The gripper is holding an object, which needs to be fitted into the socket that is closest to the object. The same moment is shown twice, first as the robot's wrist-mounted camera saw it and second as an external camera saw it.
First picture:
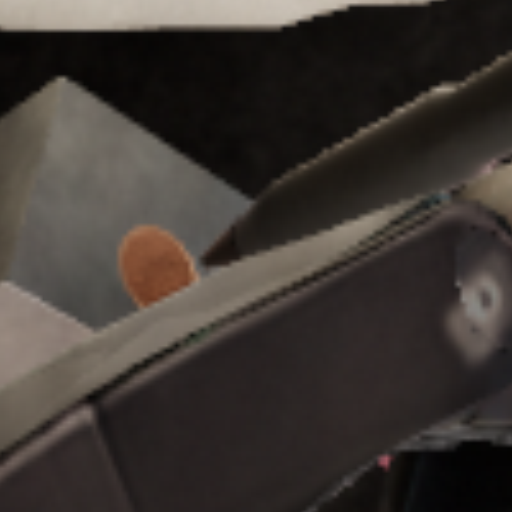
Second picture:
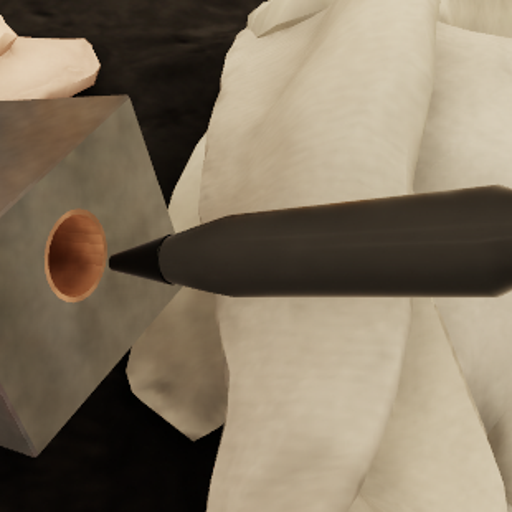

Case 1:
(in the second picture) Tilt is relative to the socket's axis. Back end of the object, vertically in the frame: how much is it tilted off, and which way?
8°, up

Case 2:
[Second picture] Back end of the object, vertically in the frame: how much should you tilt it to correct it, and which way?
8°, down

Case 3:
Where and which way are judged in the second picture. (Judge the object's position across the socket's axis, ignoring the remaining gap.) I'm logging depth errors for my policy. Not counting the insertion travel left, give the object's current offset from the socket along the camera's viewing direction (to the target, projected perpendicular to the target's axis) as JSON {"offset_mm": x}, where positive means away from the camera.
{"offset_mm": -1.8}

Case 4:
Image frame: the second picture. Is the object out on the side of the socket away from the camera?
No
